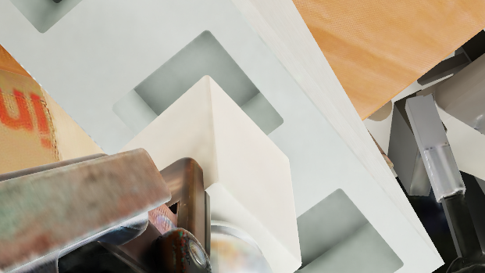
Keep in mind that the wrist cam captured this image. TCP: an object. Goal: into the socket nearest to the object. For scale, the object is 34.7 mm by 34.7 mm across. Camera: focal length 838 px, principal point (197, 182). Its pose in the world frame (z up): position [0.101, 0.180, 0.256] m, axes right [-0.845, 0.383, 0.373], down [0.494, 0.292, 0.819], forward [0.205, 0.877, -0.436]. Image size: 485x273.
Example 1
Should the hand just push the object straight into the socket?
No. Roll the object 3 degrees clockwise, as seen from its rear end. Then guide it straight in.

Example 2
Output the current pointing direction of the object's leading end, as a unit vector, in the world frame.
[-0.01, 0.65, -0.76]

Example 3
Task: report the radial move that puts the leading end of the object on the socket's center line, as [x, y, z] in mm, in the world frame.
[0.2, 0.2, 0.2]

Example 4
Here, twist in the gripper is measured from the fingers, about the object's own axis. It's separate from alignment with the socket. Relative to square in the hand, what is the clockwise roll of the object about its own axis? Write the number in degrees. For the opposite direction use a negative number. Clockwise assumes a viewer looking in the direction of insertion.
-8

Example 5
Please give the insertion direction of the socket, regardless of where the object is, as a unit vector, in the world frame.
[0.00, 0.65, -0.76]
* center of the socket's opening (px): (198, 114)
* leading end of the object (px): (202, 156)
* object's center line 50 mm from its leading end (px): (210, 248)
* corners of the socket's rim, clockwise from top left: (109, 107), (207, 28), (285, 121), (189, 193)
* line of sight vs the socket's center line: 21 degrees
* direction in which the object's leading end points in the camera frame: [-0.03, -0.44, 0.90]
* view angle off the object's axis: 24 degrees
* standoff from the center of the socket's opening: 33.3 mm
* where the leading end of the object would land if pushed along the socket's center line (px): (198, 113)
